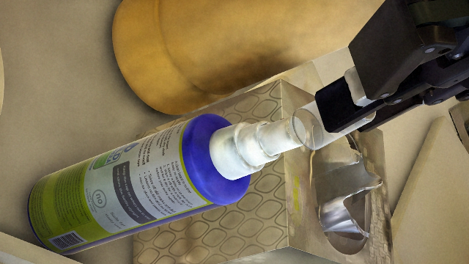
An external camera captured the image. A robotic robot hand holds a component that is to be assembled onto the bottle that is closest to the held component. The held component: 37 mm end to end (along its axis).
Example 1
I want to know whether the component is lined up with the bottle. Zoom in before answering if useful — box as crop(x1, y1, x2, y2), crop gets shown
crop(250, 70, 350, 170)
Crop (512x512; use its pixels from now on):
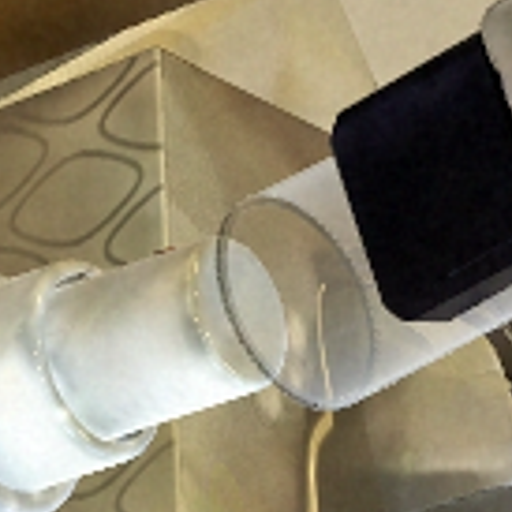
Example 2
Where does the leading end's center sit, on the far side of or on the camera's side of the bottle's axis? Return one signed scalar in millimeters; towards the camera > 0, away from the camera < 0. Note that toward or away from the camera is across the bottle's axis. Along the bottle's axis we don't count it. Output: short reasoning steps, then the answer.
Leading end at [295, 303], bottle at [241, 310]
Gap along the axis ≈ 3.9 mm
Pushed straight on, it lands at [265, 313]
Its miss has a component of 20.6 px away from the camera
Scale that way ≈ 5.57 px/mm
Offset = 20.6 / 5.57 = 3.7 mm
Answer: -3.7
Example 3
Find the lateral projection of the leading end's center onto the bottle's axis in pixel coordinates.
[272, 299]
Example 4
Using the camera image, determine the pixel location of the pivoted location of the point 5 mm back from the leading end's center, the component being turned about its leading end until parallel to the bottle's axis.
[335, 288]
